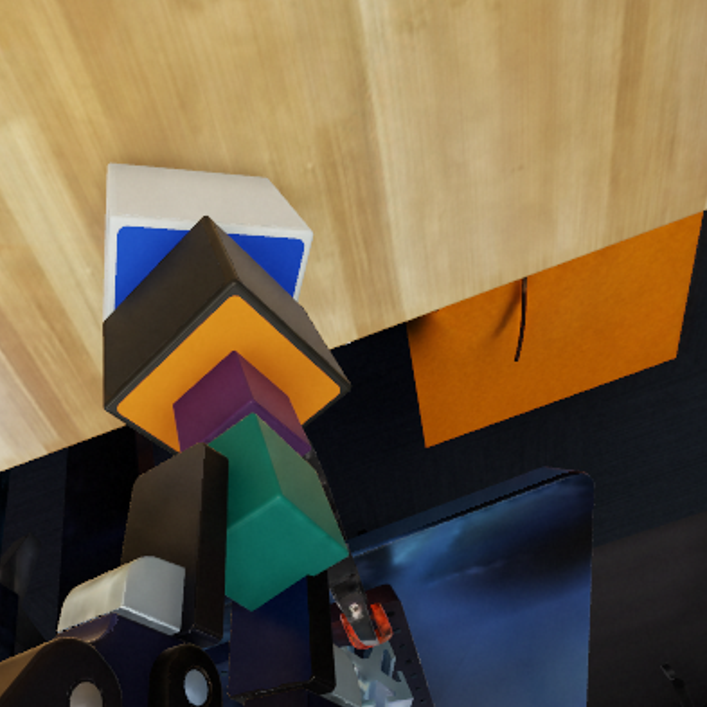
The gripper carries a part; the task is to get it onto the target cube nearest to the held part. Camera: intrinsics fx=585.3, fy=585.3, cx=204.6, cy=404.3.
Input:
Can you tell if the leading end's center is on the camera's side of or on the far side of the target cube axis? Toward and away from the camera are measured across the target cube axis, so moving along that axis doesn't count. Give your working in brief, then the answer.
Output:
Leading end at (241, 471), target cube at (247, 455)
Gap along the axis ≈ 16.3 mm
Pushed straight on, it lands at (229, 427)
Its miss has a component of 32.2 px towards the camera
Scale that way ≈ 2.95 px/mm
Offset = 32.2 / 2.95 = 10.9 mm
Answer: Camera's side

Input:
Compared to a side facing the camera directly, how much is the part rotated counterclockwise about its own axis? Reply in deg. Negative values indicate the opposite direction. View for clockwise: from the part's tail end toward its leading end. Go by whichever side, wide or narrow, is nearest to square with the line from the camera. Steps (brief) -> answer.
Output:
Across its leading end, its midline runs from (199, 499) to (286, 440)
Square to the camera, that would run from (188, 484) to (295, 457)
So it's rolled about 27° counterclockwise
Answer: 27

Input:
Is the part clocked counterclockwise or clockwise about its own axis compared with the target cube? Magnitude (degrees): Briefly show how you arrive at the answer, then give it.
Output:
Across its leading end, its midline runs from (199, 499) to (286, 440)
Matched to the target cube, that would run from (202, 501) to (283, 438)
So it's rolled about 4° clockwise
Answer: Clockwise, 4°

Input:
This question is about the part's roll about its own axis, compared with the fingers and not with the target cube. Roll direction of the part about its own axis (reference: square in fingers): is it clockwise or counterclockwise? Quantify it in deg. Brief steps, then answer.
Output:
Across its leading end, its midline runs from (199, 499) to (286, 440)
Square in the fingers, that would run from (203, 502) to (283, 438)
So it's rolled about 5° clockwise
Answer: Clockwise, 5°

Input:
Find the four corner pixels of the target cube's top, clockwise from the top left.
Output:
(179, 460), (252, 399), (314, 450), (243, 504)

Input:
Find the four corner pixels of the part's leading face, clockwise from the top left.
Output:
(163, 473), (252, 409), (316, 469), (232, 524)

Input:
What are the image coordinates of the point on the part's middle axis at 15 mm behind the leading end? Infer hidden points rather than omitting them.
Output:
(254, 520)

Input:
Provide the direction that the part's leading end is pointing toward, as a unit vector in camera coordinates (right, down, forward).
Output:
[-0.13, -0.60, 0.79]

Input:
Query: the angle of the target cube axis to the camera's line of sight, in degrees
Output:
43°

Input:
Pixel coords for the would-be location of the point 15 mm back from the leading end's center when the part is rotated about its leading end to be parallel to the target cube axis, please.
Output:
(255, 519)

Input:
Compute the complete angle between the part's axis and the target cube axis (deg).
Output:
1°
